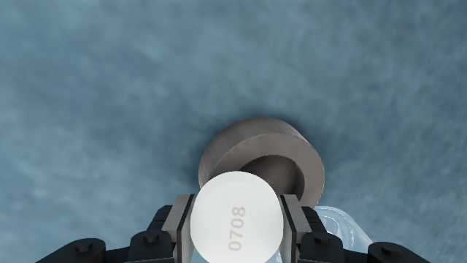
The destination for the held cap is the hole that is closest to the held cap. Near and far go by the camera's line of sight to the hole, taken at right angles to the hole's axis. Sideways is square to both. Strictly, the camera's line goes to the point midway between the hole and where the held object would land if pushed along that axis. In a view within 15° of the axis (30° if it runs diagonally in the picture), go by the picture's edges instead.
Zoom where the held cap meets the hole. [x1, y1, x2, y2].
[60, 23, 300, 263]
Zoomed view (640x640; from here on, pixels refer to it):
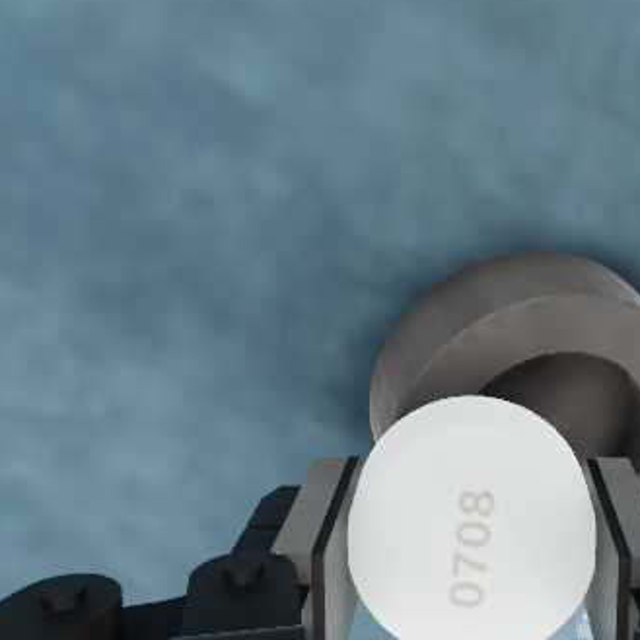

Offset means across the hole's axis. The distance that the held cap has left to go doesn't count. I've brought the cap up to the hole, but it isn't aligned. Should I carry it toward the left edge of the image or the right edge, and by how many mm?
The right edge, 15.9 mm

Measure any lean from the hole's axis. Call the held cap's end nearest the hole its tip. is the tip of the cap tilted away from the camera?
yes

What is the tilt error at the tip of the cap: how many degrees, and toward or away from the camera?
17° away from the camera

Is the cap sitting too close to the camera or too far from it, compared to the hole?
Too close

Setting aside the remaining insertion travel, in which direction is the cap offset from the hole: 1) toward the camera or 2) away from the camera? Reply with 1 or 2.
1

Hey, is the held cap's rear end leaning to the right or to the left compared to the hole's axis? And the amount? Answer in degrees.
left, 8°

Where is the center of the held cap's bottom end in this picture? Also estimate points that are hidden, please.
[471, 502]

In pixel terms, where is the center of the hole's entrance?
[552, 448]

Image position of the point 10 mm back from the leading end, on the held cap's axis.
[471, 529]

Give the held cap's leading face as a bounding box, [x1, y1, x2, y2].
[358, 393, 584, 606]

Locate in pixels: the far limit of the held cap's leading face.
[516, 598]

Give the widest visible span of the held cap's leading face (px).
227 px

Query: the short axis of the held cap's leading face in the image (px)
212 px

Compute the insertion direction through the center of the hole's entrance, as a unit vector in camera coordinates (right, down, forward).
[-0.23, -0.39, 0.89]

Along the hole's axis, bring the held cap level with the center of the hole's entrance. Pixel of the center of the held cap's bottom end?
[454, 460]
